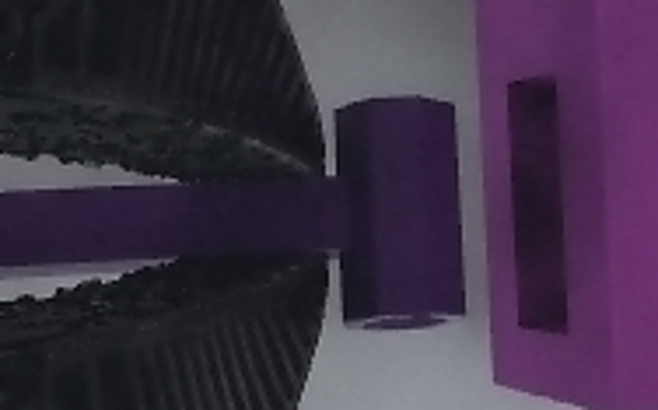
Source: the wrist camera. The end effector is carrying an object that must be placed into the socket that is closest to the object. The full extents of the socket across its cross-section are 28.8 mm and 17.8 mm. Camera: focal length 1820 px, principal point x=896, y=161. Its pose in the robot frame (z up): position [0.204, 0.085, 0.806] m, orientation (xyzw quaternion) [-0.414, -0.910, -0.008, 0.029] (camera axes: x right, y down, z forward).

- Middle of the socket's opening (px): x=536, y=204
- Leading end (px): x=460, y=212
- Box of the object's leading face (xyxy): [453, 99, 466, 323]
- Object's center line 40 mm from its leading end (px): x=73, y=232
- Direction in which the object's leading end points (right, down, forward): [0.96, -0.04, 0.26]
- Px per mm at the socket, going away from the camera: 2.8
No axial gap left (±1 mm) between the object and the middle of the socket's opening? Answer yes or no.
No
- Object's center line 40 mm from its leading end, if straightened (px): x=69, y=234
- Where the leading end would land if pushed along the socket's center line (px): x=533, y=208
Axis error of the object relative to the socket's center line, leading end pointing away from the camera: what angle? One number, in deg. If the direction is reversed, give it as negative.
-14
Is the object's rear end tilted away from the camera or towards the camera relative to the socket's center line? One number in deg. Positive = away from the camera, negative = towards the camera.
14
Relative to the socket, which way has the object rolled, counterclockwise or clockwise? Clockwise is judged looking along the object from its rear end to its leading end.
Counterclockwise
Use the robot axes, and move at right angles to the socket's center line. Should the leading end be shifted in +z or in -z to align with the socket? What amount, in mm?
+z, 1.0 mm
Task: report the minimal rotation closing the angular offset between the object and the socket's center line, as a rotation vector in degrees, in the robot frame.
[-10, -10, 0]
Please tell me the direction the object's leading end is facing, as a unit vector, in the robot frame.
[-0.68, 0.71, -0.20]
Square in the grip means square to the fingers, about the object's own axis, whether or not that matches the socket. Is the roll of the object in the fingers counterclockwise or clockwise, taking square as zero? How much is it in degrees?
Counterclockwise, 11 deg
